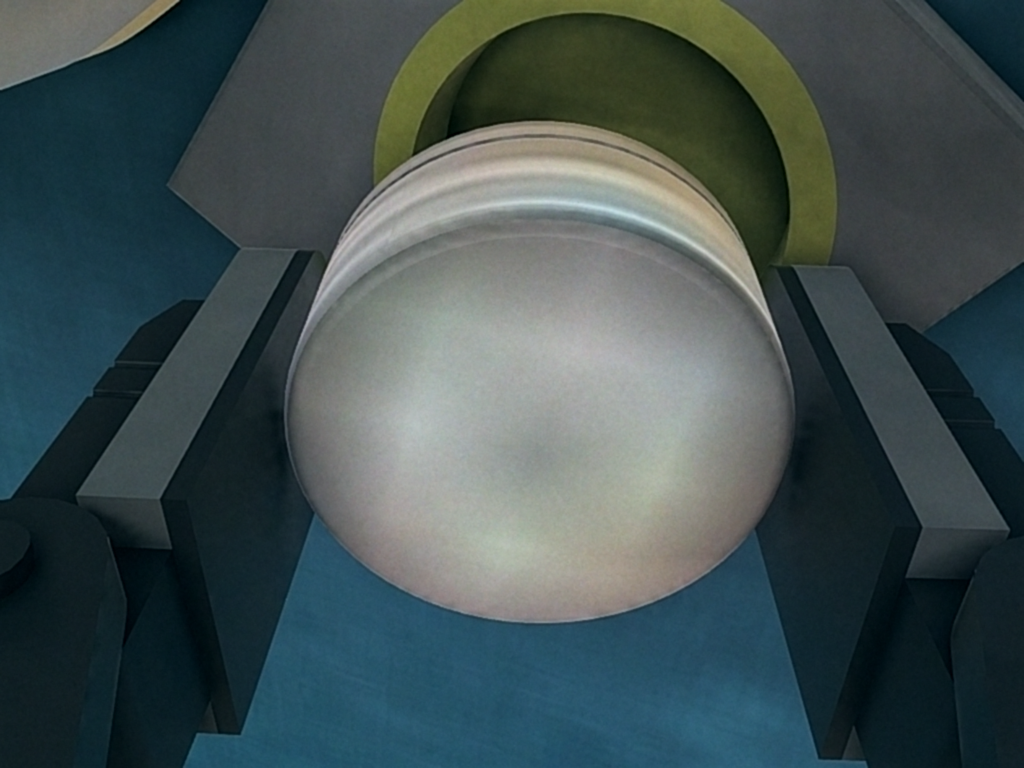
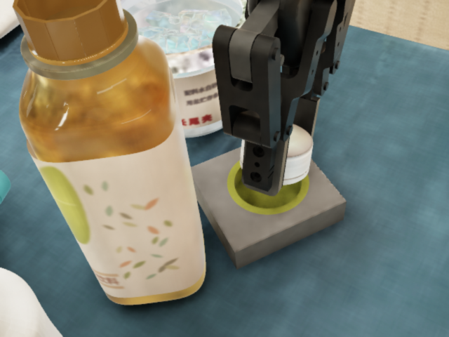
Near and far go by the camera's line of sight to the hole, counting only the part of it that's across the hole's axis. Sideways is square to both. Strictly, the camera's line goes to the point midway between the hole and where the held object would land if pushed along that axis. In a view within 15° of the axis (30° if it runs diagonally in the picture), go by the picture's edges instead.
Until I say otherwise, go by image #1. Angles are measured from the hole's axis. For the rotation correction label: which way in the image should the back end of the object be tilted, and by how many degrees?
Left, 14.4°
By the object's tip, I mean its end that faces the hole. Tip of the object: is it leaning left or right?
Left.
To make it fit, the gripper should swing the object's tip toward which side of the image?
Right
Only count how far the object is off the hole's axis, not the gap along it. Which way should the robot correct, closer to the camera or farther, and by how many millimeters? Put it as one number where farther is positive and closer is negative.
-4.2 mm
